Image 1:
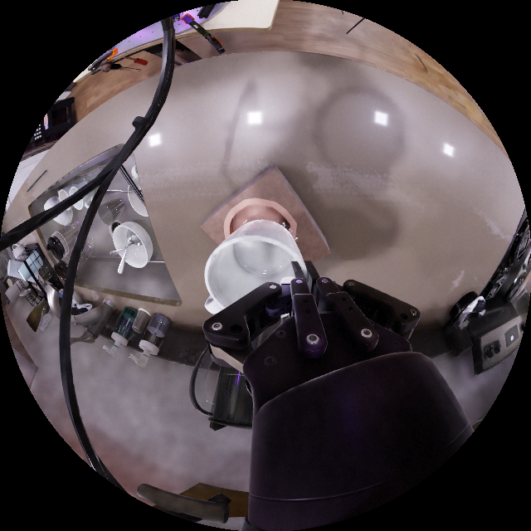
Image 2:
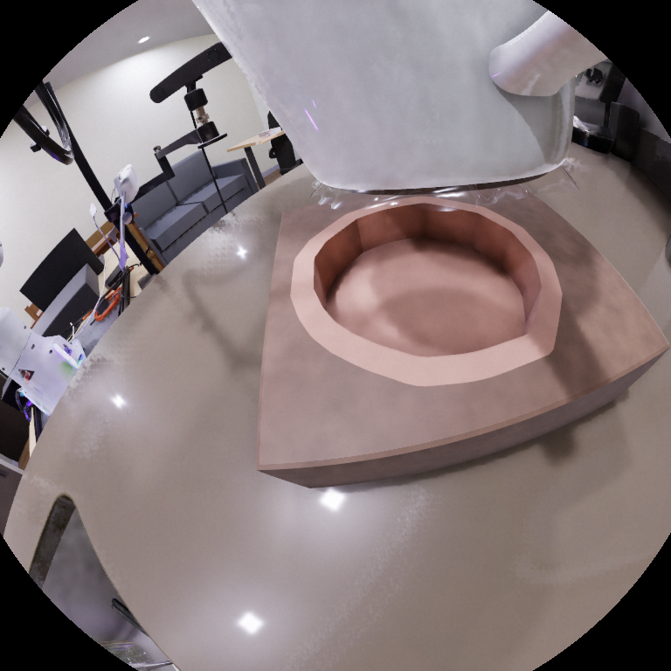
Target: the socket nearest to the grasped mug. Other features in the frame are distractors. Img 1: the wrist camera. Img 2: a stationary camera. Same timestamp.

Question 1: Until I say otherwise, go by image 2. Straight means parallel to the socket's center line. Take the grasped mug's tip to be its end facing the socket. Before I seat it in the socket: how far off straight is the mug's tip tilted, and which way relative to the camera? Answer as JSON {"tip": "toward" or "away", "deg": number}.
{"tip": "toward", "deg": 2}

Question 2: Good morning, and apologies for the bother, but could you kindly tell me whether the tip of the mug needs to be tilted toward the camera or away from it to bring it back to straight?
Away

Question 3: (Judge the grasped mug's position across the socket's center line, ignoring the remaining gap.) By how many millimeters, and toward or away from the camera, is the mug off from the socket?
7.5 mm away from the camera.

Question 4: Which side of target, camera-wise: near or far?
Far.

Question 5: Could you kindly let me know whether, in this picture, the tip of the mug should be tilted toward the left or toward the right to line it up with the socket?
The tip should be tilted toward the left.

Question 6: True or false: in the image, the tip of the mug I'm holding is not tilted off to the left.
True

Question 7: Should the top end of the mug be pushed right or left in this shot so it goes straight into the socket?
Right.

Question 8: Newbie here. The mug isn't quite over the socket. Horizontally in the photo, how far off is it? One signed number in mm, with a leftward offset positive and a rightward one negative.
-3.7 mm

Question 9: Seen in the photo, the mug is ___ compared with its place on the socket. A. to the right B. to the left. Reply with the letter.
A
